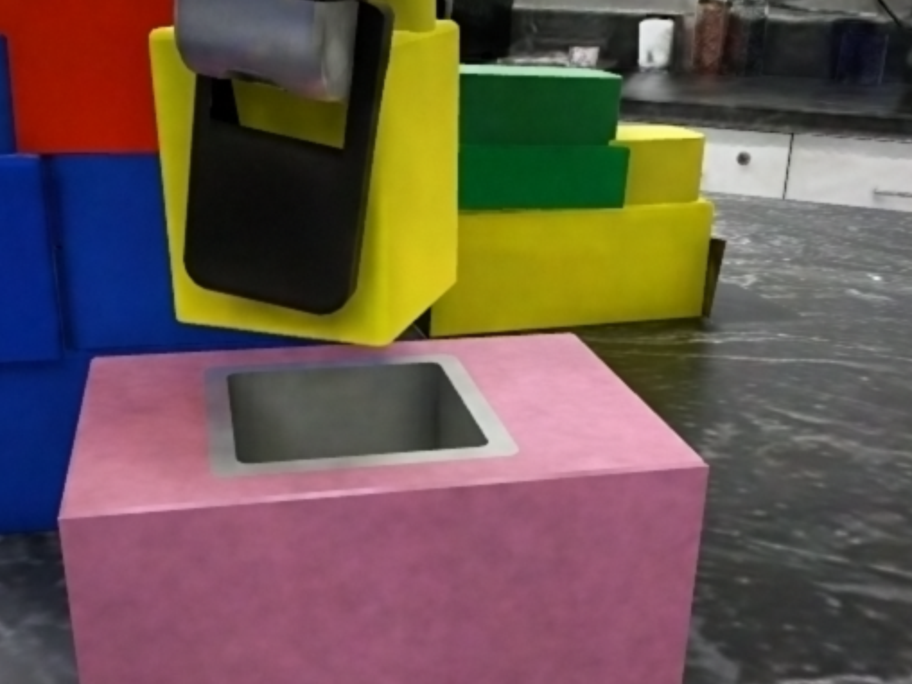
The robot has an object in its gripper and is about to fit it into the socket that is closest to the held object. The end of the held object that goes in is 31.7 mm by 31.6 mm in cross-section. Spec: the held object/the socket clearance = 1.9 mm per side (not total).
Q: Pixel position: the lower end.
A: [324, 299]

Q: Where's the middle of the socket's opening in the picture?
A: [349, 407]

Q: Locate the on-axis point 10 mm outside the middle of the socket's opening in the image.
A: [348, 345]

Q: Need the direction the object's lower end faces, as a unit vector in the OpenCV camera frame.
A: [-0.01, 0.91, 0.42]

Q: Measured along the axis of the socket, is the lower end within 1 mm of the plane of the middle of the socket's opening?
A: no

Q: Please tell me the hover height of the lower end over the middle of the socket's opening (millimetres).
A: 17 mm

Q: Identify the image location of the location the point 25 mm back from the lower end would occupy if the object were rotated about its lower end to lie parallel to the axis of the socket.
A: [319, 124]

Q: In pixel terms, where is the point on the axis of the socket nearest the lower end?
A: [348, 299]

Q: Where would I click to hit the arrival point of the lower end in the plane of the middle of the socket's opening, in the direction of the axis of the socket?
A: [326, 407]

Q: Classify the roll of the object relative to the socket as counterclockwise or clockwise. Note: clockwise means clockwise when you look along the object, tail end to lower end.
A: clockwise

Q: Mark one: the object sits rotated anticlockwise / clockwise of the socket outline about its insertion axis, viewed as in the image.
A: clockwise

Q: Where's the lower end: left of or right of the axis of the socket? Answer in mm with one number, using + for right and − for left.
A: -3

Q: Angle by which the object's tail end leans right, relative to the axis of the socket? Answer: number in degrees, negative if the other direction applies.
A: -1.0

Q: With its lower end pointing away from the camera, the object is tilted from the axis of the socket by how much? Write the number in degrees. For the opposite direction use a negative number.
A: 1.4
